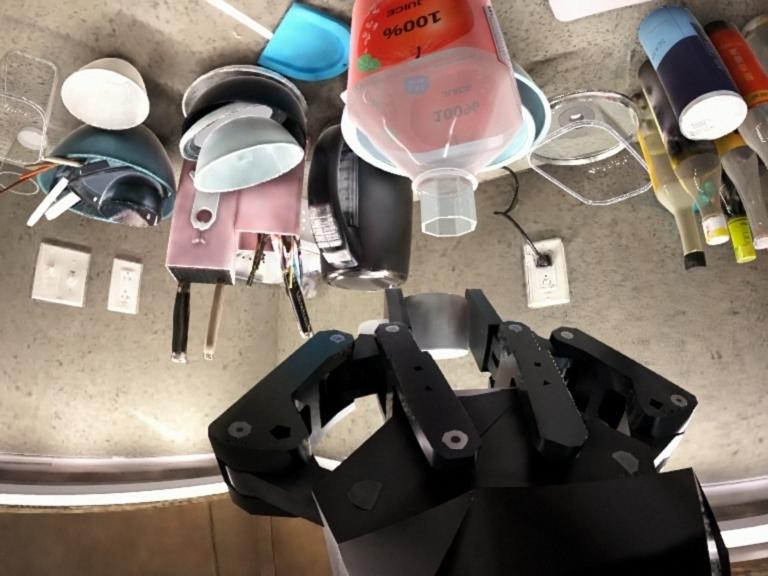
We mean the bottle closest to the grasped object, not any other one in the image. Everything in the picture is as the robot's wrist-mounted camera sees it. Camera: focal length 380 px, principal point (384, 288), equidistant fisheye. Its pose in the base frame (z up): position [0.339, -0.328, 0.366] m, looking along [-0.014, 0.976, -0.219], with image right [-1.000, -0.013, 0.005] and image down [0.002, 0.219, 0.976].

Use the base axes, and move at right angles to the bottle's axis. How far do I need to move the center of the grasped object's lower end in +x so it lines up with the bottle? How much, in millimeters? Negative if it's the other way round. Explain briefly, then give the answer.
Move right ≈ 9.5 mm, along [-0.99, -0.17, 0.00]
Move away from the camera ≈ -2.5 mm, along [-0.17, 0.99, 0.00]
x: 9.5 × -0.99 + -2.5 × -0.17 = -9.0 mm
Answer: -9.0

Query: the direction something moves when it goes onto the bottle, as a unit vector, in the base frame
[0.00, 0.00, -1.00]

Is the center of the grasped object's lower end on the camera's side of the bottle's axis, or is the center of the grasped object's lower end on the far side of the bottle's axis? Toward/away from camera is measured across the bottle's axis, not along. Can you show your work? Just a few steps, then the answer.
Leading end at (431, 302), bottle at (448, 227)
Gap along the axis ≈ 34.8 mm
Pushed straight on, it lands at (428, 230)
Its miss has a component of 2.0 px away from the camera
Scale that way ≈ 0.77 px/mm
Offset = 2.0 / 0.77 = 2.6 mm
Answer: Far side

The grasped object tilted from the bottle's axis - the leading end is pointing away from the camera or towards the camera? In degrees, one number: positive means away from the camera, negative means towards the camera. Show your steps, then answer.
If it were straight, the grasped object would be seen about 80° from end-on
It's seen about 75° from end-on
Its back end leans 80 - 75 = 5° towards the camera, so its leading end points away from the camera
Answer: 5

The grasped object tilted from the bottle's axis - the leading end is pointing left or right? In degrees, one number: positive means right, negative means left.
-1

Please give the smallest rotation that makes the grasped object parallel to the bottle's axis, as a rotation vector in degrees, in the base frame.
[-5, 0, 0]
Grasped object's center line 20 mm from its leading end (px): (433, 346)
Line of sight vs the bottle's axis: 68°
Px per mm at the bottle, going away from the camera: 0.8
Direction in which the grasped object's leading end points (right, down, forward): [0.00, -0.95, 0.31]
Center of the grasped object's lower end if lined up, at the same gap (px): (452, 300)
